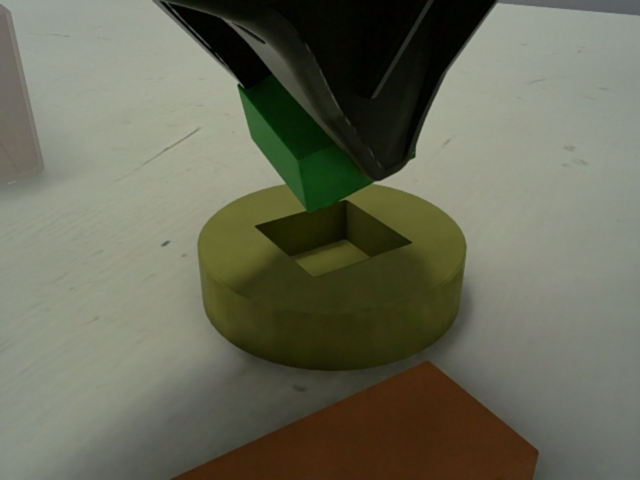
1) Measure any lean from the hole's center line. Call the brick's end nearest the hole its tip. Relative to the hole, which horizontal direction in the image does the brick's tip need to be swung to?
Left
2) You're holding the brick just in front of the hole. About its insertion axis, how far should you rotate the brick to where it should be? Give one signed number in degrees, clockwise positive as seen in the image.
-4°
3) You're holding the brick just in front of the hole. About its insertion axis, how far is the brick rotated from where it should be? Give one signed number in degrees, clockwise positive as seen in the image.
+4°
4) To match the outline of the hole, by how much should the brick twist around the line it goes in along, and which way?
Anticlockwise, 4°.
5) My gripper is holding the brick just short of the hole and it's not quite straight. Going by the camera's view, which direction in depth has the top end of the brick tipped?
Toward the camera
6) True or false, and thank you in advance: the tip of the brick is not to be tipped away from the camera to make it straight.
True
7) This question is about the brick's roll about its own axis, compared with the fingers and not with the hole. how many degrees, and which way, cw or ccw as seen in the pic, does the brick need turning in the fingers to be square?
13° ccw
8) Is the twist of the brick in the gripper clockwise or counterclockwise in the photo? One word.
clockwise
